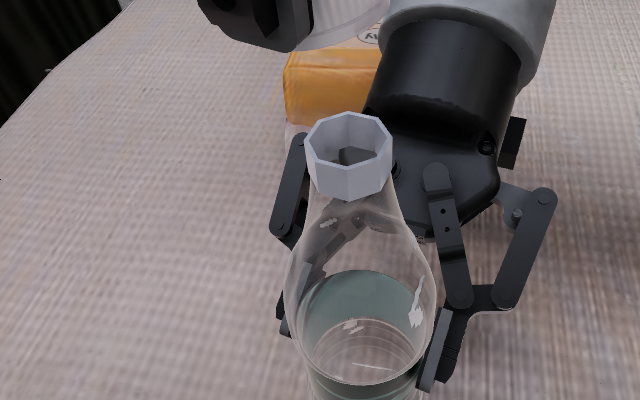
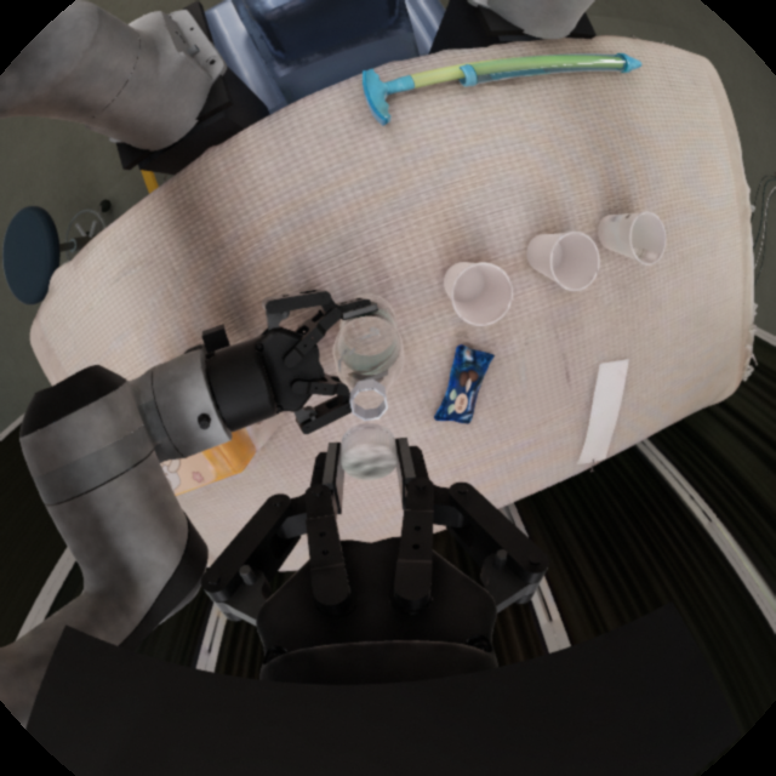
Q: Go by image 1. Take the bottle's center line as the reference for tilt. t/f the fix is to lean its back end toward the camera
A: true
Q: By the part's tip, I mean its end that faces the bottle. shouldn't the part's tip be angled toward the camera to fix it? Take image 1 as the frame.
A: no
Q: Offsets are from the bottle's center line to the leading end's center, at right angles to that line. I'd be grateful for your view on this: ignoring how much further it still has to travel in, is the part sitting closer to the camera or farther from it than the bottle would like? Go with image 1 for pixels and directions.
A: farther
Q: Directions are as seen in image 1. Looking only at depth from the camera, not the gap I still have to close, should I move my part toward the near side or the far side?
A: Toward the near side.
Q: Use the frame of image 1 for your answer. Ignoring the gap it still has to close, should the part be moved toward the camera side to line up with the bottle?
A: Yes
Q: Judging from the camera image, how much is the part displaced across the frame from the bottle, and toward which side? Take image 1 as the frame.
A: 3.2 mm toward the left
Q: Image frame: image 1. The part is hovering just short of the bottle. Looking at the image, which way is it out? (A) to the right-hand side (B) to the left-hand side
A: B
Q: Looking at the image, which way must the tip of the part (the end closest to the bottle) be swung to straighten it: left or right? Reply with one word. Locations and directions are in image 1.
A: left
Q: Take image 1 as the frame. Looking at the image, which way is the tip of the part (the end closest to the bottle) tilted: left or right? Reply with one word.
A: right
